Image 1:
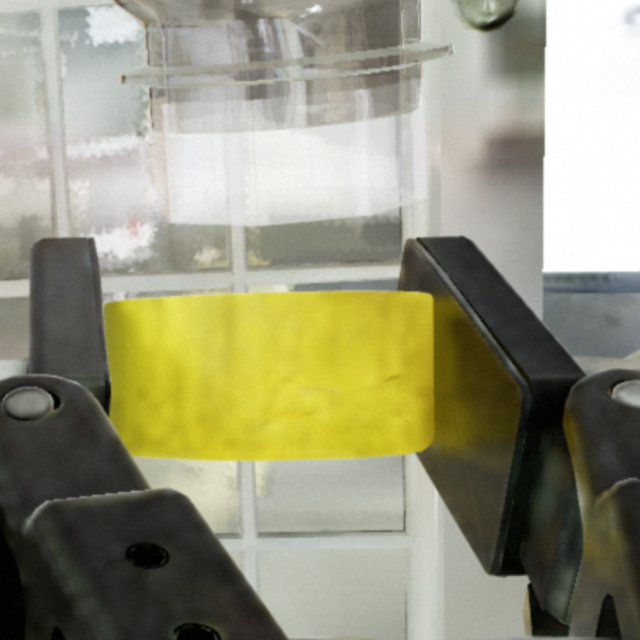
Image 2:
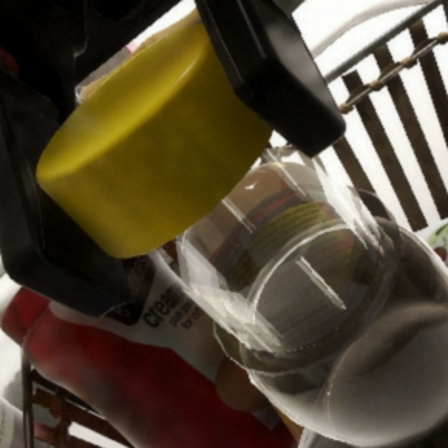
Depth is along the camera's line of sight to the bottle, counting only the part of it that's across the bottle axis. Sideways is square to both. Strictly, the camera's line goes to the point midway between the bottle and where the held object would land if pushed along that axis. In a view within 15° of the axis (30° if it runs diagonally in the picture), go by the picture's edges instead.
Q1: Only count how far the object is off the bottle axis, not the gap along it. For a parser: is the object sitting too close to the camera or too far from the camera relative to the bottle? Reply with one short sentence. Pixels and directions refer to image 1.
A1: It is too close to the camera.
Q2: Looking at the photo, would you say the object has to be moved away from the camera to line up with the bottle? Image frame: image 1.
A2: Yes
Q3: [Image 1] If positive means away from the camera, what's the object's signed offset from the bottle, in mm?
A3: -6.8 mm
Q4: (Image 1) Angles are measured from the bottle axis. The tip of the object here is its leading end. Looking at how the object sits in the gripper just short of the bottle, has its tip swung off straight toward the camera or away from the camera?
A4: Its tip has swung 14° away from the camera.
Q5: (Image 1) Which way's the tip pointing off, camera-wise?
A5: Away from the camera.
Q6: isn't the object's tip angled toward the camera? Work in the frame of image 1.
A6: no
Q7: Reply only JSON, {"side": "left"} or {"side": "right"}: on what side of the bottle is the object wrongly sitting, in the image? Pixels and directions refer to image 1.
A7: {"side": "left"}
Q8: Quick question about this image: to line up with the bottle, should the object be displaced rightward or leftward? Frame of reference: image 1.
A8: It should be displaced rightward.
